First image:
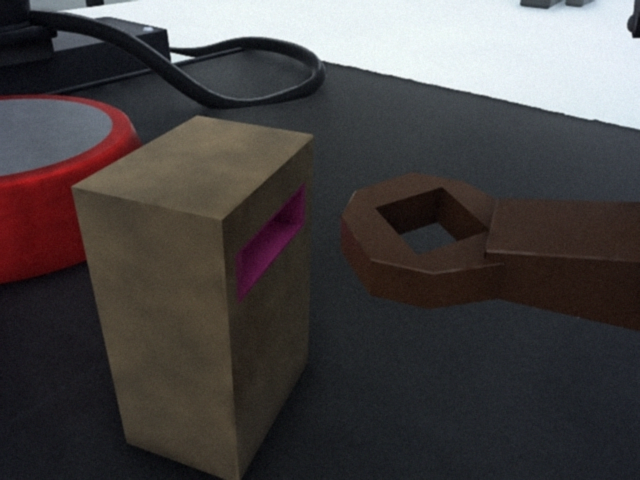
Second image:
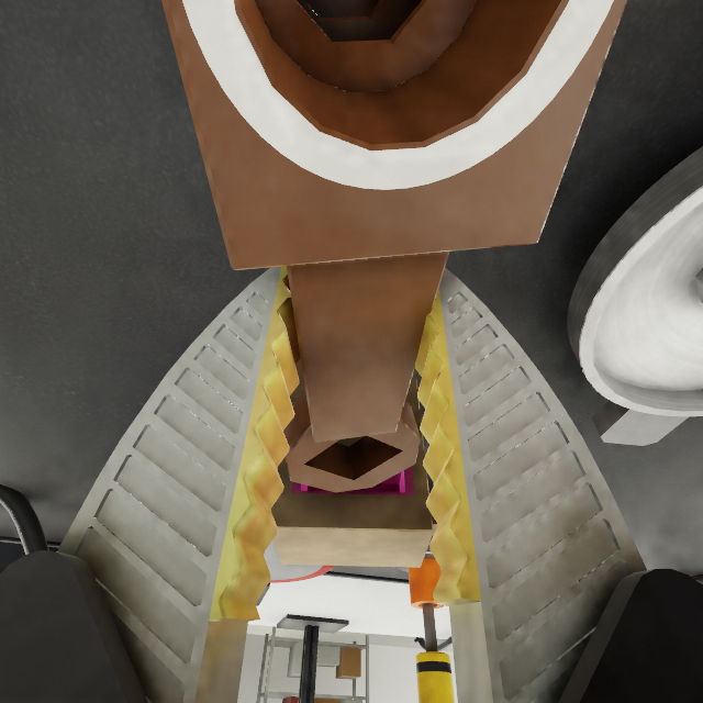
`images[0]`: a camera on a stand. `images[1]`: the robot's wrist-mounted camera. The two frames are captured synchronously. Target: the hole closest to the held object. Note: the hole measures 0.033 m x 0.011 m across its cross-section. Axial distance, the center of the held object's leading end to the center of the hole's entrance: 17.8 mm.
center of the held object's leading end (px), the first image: x=348, y=220
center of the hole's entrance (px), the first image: x=274, y=237
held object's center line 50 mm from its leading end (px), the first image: x=590, y=270
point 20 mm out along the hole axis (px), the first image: x=354, y=255
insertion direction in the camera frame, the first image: [-0.94, -0.21, 0.29]
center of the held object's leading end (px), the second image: x=351, y=473
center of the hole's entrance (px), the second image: x=353, y=475
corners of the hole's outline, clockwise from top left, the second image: x=303, y=458, x=403, y=460, x=405, y=492, x=300, y=490
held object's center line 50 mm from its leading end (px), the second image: x=350, y=350
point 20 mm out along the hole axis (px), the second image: x=352, y=442
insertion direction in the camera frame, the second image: [0.01, 0.69, 0.73]
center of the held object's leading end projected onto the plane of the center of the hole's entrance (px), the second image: x=351, y=500
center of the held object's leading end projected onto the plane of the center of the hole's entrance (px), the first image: x=274, y=205

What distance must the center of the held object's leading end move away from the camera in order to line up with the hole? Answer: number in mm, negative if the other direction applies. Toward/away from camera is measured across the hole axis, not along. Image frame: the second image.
8

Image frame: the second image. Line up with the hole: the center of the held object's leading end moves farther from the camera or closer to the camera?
farther

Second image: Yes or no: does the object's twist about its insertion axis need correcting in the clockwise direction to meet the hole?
Yes

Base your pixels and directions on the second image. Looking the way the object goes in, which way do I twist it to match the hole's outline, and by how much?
Clockwise, 10°

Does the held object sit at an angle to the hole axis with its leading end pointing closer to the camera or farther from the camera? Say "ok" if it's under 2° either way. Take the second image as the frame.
ok

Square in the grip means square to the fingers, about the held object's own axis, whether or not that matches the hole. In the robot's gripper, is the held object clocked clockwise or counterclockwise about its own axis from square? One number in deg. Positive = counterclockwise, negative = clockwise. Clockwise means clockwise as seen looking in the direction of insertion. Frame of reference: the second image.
10
